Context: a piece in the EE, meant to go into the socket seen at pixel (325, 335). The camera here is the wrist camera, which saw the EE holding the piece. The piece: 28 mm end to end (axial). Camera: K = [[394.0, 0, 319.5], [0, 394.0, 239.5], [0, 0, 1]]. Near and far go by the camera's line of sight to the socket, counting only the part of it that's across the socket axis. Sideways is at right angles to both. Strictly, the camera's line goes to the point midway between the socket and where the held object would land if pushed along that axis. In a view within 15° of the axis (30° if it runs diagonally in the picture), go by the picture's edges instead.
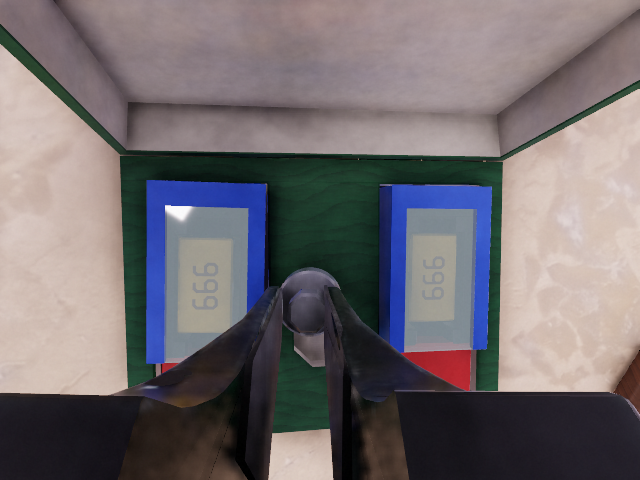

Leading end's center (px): (310, 297)
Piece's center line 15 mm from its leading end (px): (309, 305)
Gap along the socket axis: 12.6 mm
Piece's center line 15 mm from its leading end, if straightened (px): (315, 305)
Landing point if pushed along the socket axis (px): (307, 292)

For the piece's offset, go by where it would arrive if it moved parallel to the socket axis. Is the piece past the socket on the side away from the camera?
No

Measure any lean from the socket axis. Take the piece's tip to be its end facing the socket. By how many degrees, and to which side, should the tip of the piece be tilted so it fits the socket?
7° to the left

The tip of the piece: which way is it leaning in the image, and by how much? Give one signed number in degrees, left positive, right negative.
-7°

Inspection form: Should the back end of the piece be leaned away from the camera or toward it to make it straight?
The back end should be leaned 4° away from the camera.

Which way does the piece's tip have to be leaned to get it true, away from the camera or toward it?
Toward
